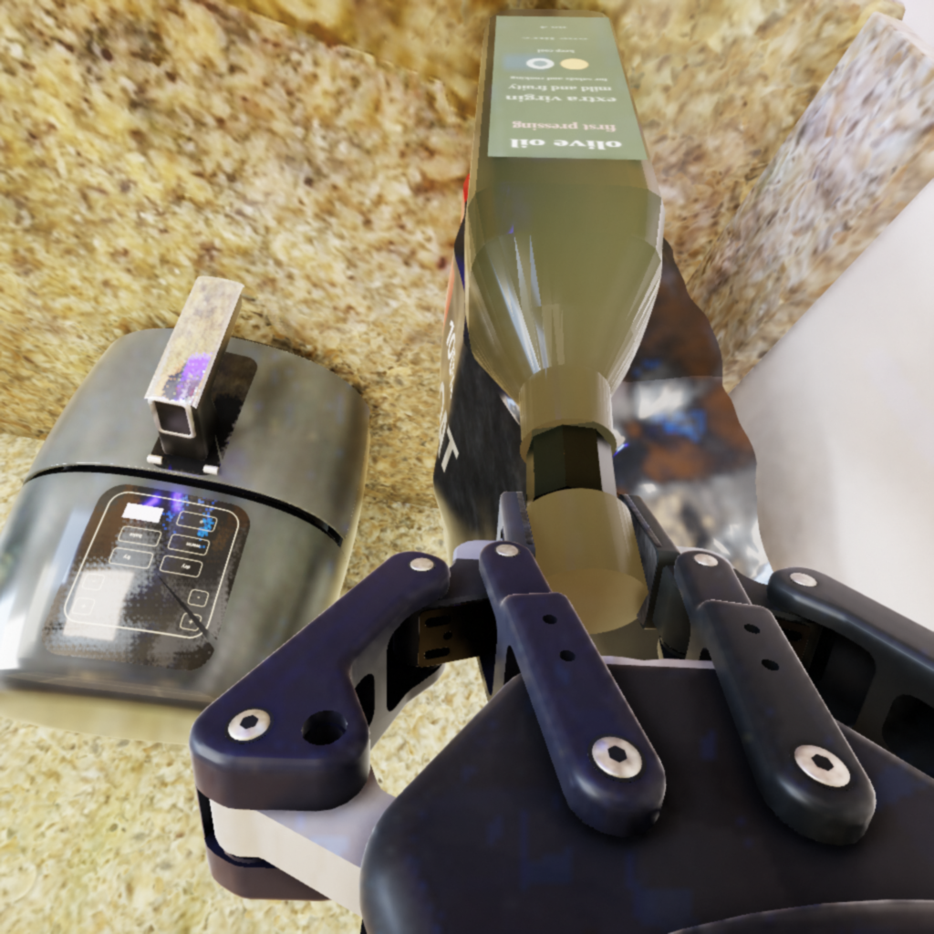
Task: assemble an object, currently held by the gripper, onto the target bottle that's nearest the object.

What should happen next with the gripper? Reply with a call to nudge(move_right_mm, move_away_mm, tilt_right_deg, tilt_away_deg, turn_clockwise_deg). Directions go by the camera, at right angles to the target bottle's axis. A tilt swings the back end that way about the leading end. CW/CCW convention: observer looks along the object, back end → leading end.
nudge(-0.1, 3.4, -3, 9, 0)
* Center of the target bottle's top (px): [571, 510]
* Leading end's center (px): [573, 524]
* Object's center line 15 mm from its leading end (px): [579, 569]
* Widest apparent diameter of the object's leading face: 114 px
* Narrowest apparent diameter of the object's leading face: 70 px
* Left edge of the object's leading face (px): [516, 529]
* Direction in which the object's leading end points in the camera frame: [0.03, -0.72, 0.70]
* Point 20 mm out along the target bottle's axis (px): [576, 573]
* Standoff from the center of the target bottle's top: 6.6 mm
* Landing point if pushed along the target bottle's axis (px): [571, 504]
